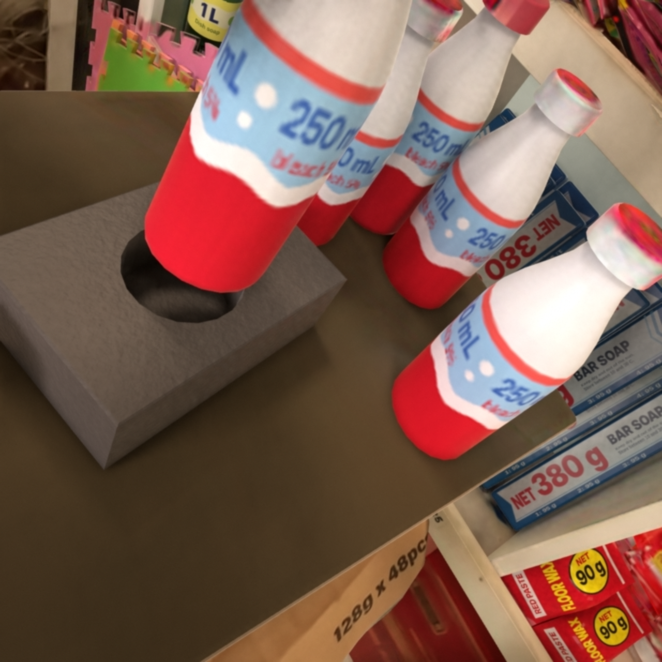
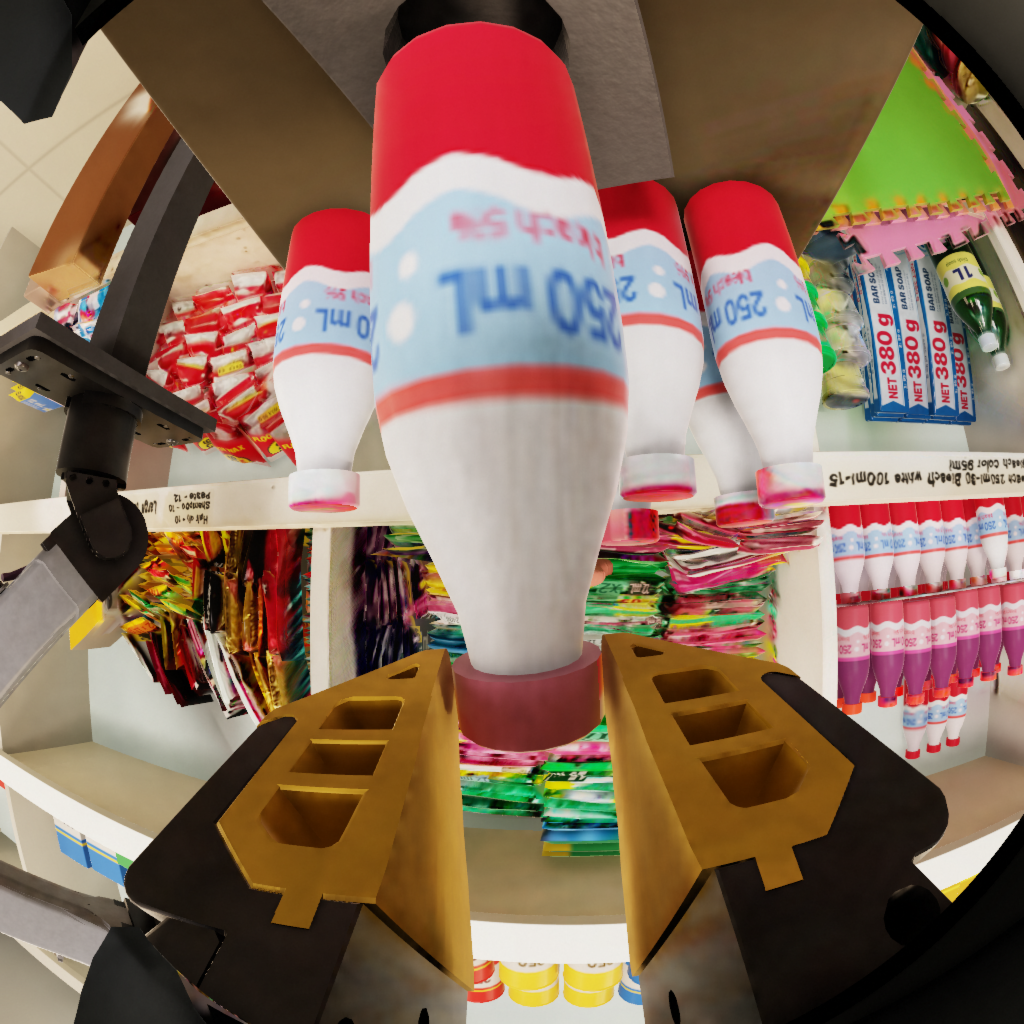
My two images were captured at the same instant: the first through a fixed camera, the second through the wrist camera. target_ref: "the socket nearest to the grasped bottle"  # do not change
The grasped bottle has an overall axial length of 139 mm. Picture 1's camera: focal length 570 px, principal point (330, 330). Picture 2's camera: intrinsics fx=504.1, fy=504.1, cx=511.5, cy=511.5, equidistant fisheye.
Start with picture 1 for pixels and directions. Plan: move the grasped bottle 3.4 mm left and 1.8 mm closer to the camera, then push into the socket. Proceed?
Not yet. Swing the grasped bottle's tail end 7° left and 10° closer to the camera, pivoting on its leading end. Then make that move, and slide it straight in.
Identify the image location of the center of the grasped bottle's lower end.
(203, 249)
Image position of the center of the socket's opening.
(186, 270)
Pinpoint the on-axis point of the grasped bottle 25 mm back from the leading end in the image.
(232, 198)
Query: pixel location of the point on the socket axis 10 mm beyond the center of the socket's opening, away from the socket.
(192, 254)
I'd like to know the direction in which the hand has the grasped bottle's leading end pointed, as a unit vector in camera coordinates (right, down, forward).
[-0.52, 0.61, 0.60]
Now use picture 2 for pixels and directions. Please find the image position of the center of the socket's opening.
(476, 54)
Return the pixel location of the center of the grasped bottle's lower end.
(474, 88)
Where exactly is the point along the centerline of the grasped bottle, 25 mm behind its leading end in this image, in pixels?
(480, 160)
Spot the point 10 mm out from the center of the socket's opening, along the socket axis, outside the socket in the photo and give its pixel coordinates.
(475, 71)
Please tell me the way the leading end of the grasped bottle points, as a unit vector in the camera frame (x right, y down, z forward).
[-0.09, -1.00, 0.01]
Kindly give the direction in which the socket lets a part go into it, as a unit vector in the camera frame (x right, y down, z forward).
[-0.01, -0.98, 0.20]
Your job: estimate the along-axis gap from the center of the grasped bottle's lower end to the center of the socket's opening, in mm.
12.7
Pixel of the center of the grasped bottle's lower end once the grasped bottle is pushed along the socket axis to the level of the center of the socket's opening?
(476, 66)
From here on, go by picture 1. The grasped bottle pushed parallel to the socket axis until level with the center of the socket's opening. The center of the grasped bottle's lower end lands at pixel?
(196, 270)
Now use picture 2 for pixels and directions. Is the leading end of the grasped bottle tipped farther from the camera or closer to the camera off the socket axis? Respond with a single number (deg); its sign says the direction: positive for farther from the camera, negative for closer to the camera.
-10
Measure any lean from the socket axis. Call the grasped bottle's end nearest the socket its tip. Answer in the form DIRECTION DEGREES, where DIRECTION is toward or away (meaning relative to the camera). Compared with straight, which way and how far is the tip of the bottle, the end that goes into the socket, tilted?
toward 10
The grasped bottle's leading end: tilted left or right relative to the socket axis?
left
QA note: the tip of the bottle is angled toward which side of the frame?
Left
